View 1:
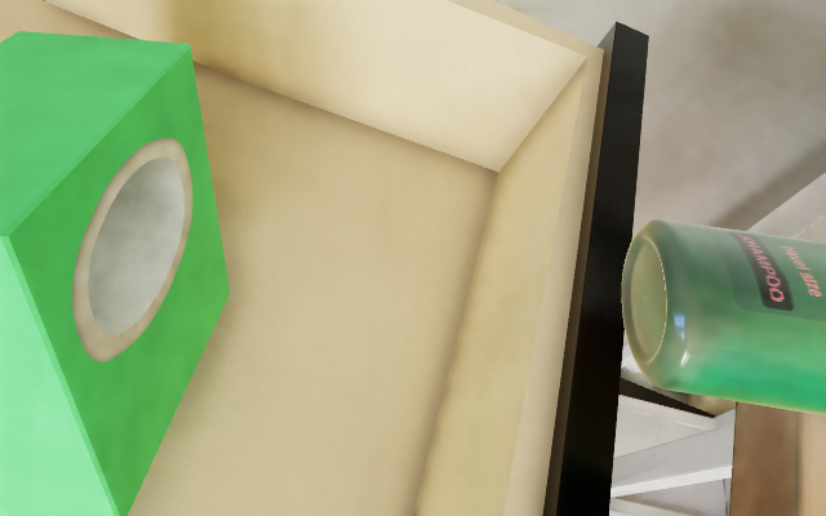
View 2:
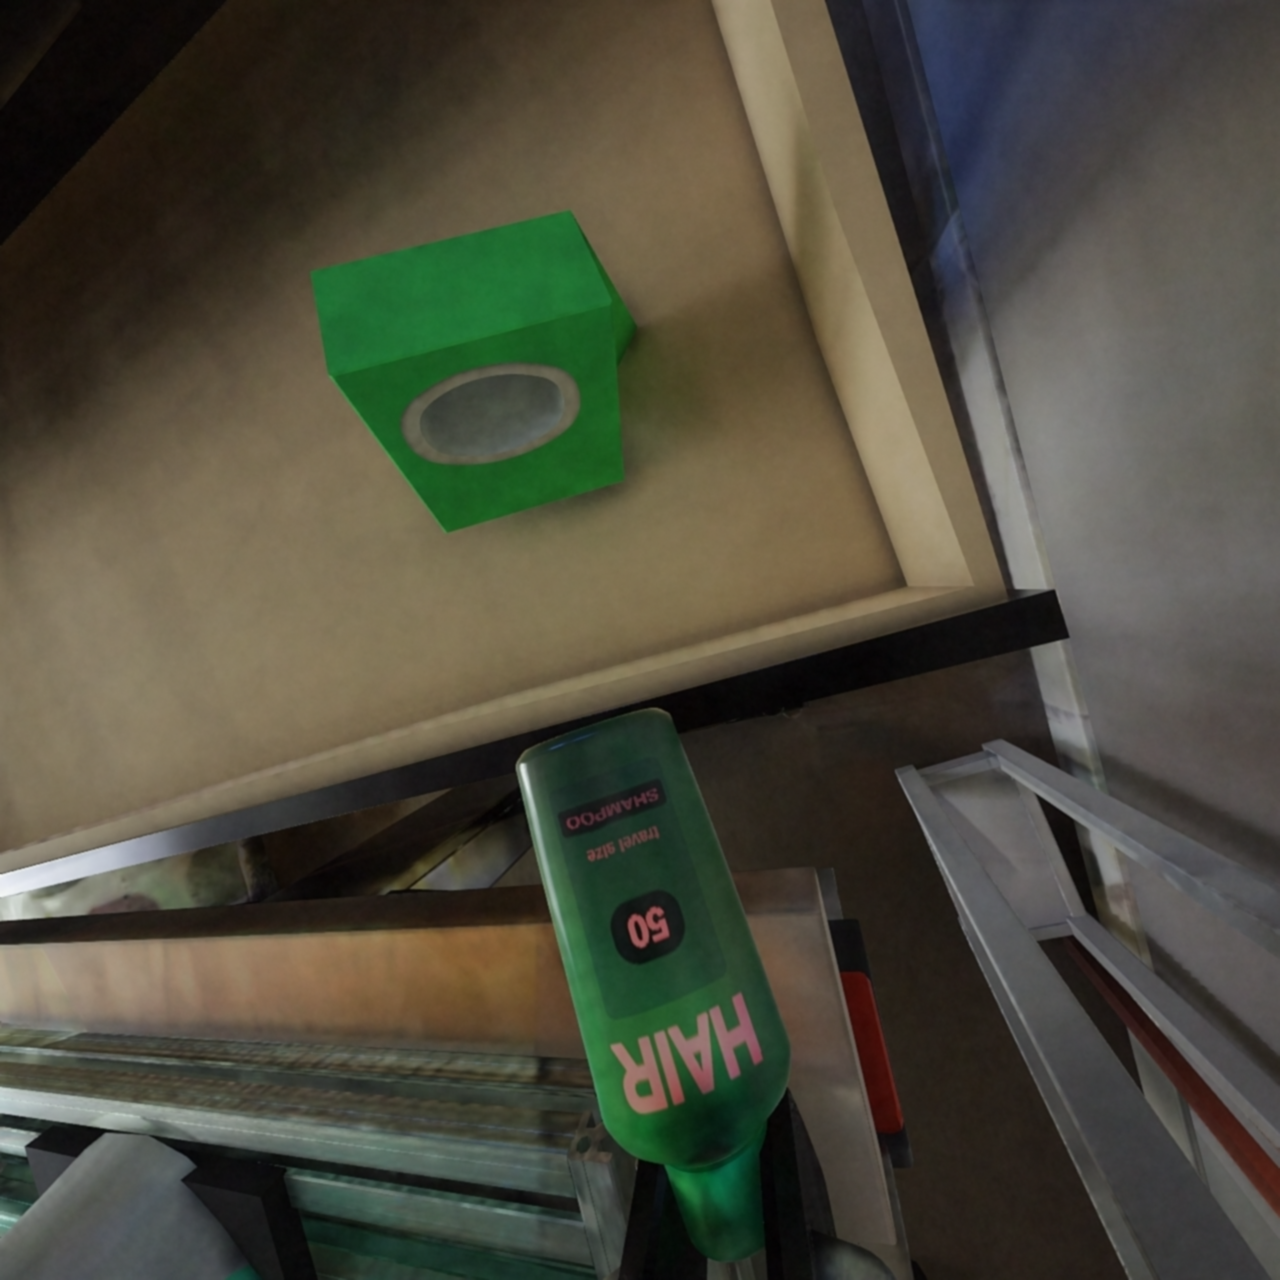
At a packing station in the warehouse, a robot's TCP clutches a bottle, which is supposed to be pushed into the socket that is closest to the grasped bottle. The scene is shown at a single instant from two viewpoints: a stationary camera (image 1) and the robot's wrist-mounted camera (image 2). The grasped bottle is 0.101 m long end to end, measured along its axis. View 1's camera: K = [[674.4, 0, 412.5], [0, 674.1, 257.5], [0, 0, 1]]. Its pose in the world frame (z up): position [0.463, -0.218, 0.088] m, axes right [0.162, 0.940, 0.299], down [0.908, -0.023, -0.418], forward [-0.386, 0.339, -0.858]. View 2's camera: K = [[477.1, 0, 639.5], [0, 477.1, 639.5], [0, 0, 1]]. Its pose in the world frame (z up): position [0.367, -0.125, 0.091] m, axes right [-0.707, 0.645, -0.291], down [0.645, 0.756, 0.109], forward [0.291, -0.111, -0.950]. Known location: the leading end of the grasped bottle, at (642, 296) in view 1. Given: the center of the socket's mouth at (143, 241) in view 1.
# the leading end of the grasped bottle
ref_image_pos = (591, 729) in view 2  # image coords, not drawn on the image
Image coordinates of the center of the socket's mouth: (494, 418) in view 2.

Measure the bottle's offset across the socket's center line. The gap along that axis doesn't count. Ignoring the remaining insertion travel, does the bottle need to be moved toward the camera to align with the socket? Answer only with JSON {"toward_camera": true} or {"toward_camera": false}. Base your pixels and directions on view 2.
{"toward_camera": true}
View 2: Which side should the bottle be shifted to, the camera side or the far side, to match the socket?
The camera side, 3.0 mm.
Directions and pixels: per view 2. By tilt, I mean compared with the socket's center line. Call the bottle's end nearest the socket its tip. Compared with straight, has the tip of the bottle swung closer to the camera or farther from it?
closer
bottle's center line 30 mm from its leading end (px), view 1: (789, 318)
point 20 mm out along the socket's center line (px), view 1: (239, 249)
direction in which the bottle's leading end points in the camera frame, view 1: [-0.99, -0.15, 0.00]
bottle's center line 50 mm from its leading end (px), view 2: (656, 941)
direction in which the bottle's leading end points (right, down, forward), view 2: [-0.32, -0.92, 0.24]
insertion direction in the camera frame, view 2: [-0.33, -0.89, 0.31]
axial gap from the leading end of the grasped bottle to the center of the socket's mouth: 102.0 mm
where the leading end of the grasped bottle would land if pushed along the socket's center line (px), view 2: (496, 425)
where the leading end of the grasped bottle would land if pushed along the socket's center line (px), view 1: (145, 253)
